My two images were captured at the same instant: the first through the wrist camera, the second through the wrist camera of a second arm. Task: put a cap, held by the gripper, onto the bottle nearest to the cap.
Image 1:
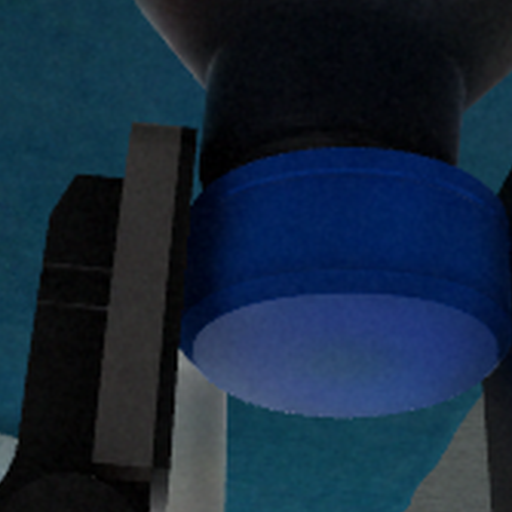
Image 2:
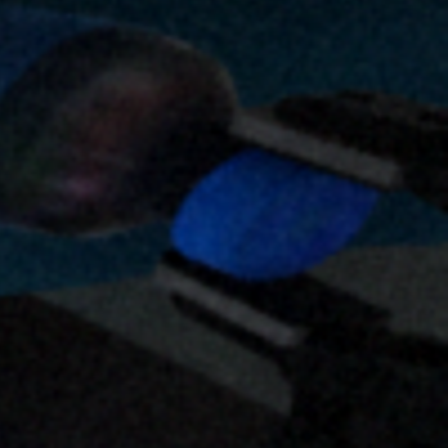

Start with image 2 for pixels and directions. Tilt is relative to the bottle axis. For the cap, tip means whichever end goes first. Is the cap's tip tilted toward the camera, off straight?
Yes.
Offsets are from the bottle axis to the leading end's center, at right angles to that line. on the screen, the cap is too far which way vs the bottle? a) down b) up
a
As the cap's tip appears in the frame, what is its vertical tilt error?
Tip tilted up
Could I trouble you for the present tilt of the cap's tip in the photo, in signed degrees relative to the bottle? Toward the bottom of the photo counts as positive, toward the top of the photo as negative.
-4°
